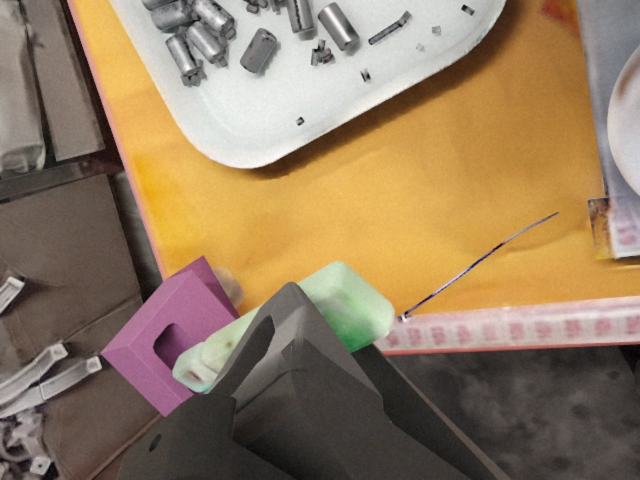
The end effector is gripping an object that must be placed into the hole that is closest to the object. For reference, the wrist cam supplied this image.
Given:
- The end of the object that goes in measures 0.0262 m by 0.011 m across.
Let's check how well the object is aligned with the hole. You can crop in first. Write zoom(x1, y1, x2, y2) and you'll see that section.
zoom(130, 190, 420, 480)
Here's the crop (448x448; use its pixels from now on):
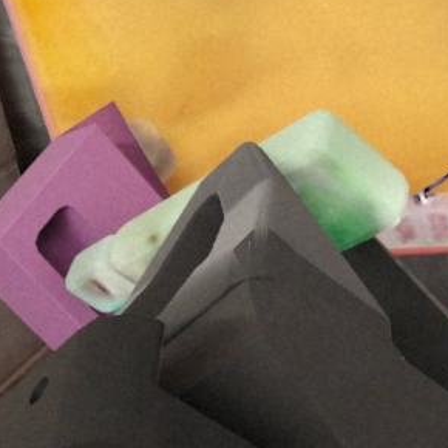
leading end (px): (107, 298)
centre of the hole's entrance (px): (89, 264)
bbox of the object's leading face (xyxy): [62, 257, 151, 338]
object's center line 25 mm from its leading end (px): (171, 264)
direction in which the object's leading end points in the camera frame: [-0.69, 0.44, 0.58]
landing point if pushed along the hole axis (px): (91, 301)
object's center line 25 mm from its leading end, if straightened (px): (174, 287)
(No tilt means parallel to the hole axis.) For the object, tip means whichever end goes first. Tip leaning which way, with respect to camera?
Toward the camera.
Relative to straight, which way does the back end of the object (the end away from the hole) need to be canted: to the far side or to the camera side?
Camera side
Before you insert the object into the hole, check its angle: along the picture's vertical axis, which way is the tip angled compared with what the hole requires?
Down
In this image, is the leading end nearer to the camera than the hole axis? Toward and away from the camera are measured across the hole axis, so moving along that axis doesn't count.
yes
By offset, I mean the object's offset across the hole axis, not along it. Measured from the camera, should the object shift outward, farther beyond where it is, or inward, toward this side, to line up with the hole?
Outward
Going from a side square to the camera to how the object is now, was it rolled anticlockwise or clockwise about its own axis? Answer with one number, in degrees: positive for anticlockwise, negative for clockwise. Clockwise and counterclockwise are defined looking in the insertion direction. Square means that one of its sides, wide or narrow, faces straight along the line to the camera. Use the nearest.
35
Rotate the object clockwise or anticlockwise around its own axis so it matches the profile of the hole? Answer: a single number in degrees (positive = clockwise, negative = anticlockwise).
9
